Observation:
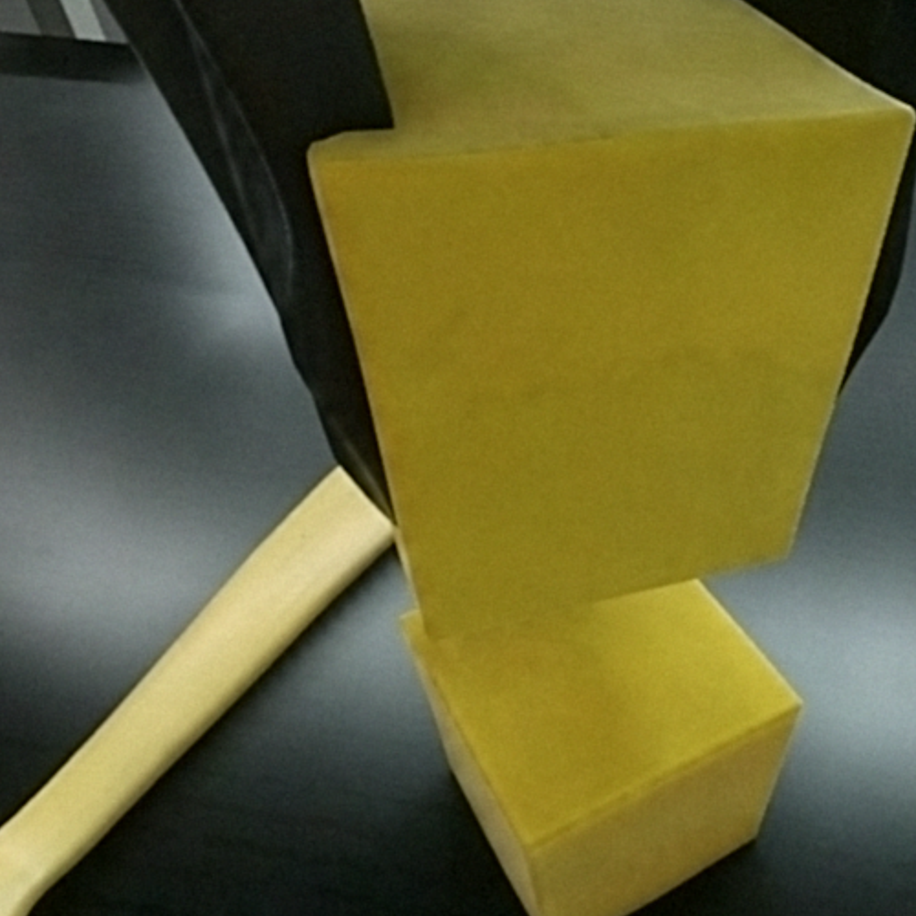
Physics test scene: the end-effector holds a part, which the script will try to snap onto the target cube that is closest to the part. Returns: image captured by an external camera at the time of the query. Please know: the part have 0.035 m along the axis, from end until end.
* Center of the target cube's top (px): (594, 654)
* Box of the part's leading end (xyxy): [357, 373, 790, 650]
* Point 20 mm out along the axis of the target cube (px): (593, 514)
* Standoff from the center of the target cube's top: 1.7 cm
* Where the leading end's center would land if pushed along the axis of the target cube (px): (564, 604)
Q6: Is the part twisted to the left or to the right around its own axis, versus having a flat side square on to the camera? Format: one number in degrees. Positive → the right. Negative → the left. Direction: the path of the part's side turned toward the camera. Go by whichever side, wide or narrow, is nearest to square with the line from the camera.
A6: 16.3
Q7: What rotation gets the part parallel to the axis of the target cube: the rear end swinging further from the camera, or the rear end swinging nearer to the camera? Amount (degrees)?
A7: Nearer, 0.7 degrees
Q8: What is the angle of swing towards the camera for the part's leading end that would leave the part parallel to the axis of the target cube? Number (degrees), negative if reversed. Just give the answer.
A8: -0.7
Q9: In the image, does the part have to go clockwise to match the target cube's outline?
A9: No.
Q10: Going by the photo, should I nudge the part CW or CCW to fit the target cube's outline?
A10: Nudge it 9.6° CCW.
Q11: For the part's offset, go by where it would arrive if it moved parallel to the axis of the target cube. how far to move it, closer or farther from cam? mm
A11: closer, 8 mm
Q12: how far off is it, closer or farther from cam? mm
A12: farther, 8 mm
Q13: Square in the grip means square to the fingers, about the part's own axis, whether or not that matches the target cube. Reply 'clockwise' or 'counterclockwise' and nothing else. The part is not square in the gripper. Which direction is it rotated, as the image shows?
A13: clockwise
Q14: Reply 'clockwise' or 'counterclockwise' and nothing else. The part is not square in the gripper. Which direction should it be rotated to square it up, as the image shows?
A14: counterclockwise
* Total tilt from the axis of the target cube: 1.3 degrees
